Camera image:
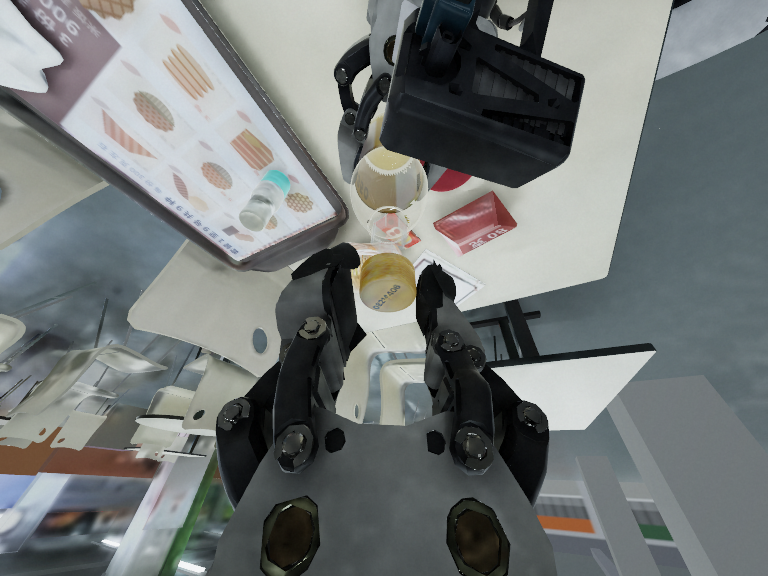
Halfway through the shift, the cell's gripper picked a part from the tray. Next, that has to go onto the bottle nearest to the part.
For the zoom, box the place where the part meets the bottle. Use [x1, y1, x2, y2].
[310, 170, 450, 310]
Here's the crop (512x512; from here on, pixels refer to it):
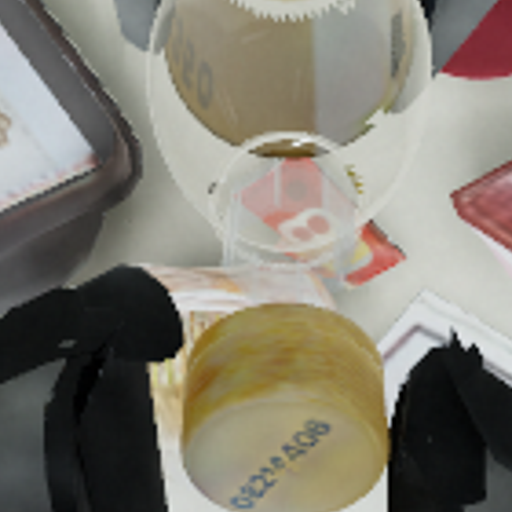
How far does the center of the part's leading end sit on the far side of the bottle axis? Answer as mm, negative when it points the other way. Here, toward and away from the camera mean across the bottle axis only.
-4.4
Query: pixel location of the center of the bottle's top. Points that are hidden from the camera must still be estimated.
[288, 259]
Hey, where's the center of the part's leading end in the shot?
[284, 375]
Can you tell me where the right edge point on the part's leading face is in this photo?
[382, 375]
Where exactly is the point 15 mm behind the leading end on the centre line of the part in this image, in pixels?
[284, 453]
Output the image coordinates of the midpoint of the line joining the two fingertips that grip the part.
[284, 383]
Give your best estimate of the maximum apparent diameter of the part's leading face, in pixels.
197 px
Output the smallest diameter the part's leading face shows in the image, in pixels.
138 px
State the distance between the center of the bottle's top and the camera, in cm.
15.7 cm
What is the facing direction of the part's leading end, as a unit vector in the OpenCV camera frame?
[0.01, -0.76, 0.65]
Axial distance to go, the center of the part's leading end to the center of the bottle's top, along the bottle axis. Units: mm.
32.5 mm
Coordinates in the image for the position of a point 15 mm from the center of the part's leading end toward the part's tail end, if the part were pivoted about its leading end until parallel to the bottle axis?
[282, 454]
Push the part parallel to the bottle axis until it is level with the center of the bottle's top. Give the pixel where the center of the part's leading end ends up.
[287, 238]
